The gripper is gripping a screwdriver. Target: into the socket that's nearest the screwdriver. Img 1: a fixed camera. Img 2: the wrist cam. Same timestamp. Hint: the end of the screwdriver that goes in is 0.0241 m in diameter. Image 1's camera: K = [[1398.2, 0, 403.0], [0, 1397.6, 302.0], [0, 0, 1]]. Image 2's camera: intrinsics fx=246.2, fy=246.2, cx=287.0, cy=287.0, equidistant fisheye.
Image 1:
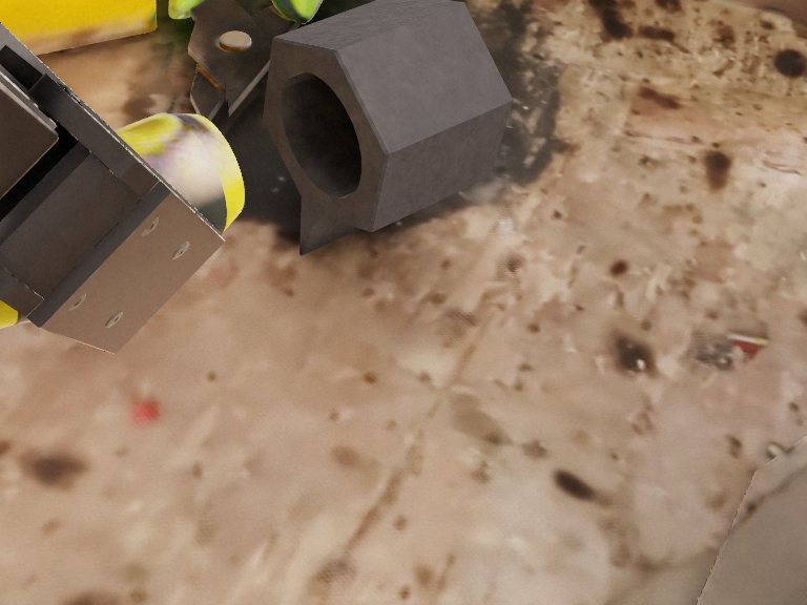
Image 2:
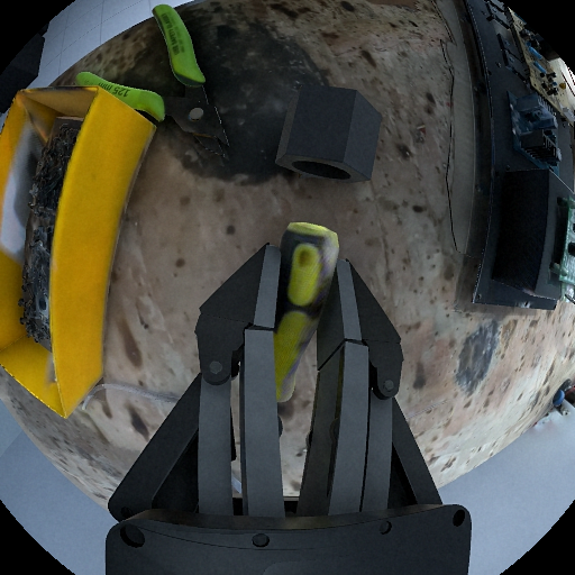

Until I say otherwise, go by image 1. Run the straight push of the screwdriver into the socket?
Not yet. Move the screwdriver 0.24 cm toward the bottom of the picture and 0.36 cm away from the viewer. Then slide it straight in.
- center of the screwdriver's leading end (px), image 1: (220,162)
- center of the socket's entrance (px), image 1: (320,135)
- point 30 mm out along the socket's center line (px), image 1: (183,192)
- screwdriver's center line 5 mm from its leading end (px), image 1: (196,172)
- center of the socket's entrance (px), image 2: (321,170)
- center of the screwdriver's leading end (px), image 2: (314,224)
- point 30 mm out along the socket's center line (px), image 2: (306,240)
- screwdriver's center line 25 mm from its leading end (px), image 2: (300,284)
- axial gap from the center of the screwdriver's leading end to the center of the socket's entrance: 2.27 cm
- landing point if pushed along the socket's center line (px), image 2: (326,169)
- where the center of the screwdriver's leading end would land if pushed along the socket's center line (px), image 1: (324,120)
